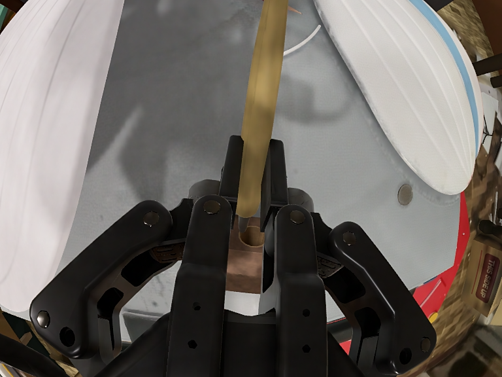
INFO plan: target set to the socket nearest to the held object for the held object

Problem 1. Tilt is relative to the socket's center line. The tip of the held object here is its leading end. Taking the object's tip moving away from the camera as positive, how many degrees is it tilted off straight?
5.0°

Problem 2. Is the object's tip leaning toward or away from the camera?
It's leaning away from the camera.

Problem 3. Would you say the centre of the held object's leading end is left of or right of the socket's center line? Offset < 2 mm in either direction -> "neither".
Left

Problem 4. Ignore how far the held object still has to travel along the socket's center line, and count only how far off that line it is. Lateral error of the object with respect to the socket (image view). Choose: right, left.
Left

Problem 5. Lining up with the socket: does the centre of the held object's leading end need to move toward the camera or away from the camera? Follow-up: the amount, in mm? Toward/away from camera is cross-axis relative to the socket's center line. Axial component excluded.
1.8 mm toward
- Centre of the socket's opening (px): (253, 236)
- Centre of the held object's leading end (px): (242, 230)
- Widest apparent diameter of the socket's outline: 27 px
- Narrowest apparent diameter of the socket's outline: 19 px
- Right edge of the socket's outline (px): (267, 238)
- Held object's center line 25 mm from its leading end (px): (246, 201)
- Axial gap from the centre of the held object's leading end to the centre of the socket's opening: 1.2 mm
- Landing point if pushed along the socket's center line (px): (242, 232)
